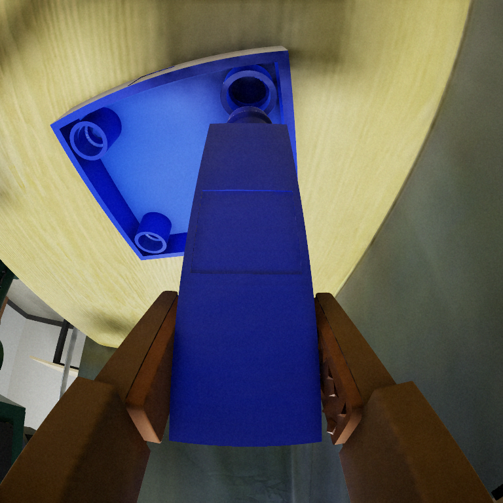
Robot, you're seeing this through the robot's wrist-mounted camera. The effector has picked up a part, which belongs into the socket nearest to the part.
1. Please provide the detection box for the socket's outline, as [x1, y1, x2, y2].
[226, 76, 270, 116]

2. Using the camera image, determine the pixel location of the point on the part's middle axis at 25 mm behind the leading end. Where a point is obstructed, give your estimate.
(247, 152)

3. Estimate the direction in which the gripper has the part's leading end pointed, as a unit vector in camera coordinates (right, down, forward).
[0.00, -0.87, 0.50]

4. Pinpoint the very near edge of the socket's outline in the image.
(248, 76)

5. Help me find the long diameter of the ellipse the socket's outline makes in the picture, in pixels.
44

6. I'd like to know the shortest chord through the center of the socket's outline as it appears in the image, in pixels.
39

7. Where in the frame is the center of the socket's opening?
(248, 96)

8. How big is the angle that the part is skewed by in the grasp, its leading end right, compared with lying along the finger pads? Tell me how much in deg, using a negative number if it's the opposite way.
-0.4

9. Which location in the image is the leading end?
(248, 123)

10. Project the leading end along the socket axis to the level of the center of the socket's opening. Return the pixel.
(248, 107)

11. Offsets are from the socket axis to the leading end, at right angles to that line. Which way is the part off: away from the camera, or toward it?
away

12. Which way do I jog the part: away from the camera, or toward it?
toward

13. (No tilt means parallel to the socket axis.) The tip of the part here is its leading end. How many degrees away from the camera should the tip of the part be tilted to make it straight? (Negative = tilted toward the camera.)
7.7°

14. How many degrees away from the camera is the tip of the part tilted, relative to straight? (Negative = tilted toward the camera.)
-7.7°

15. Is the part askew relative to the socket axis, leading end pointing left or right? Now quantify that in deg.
0.3 degrees right

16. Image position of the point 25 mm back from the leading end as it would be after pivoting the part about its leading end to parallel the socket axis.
(248, 146)
